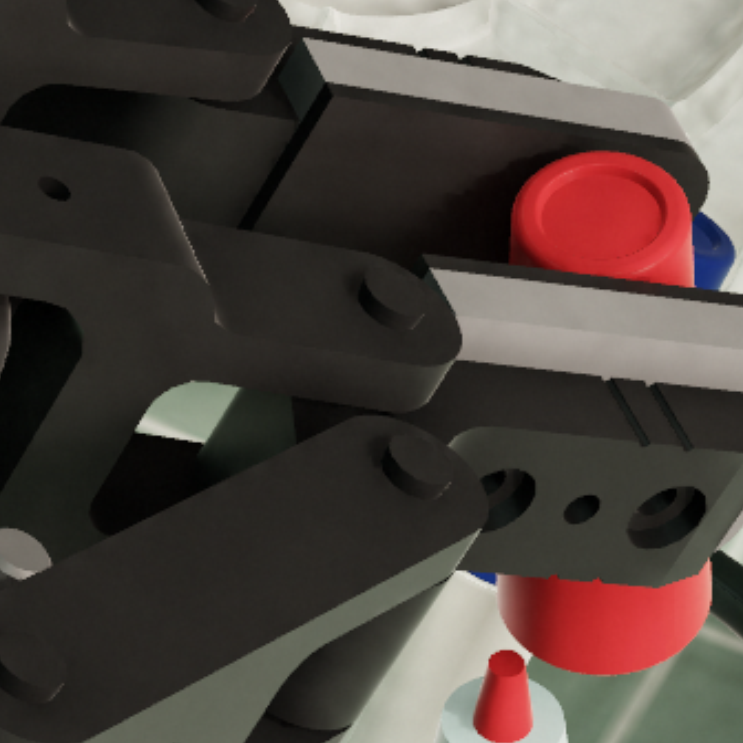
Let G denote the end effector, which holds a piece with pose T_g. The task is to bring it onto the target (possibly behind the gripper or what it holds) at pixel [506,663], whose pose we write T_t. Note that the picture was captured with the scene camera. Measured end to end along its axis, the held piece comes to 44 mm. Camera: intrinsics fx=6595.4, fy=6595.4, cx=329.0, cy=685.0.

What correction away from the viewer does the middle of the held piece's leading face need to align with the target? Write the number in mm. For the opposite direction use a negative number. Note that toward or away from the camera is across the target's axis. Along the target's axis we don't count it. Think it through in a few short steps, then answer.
Bottom at (603, 594), target at (506, 663)
Gap along the axis ≈ 5.1 mm
Pushed straight on, it lands at (600, 636)
Its miss has a component of 34.5 px away from the viewer
Scale that way ≈ 9.3 px/mm
Offset = 34.5 / 9.3 = 3.7 mm
Final answer: -3.7
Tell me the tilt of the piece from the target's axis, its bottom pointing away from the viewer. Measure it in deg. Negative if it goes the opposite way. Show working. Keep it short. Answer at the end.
If it were straight, the piece would be seen about 42° from end-on
It's seen about 40° from end-on
Its top leans 42 - 40 = 2° toward the viewer, so its bottom points away from the viewer
Final answer: 2
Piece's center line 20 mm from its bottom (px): (602, 427)
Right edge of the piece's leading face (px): (711, 598)
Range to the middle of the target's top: 52.8 cm
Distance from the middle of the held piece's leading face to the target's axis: 8.2 mm
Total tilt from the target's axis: 4°
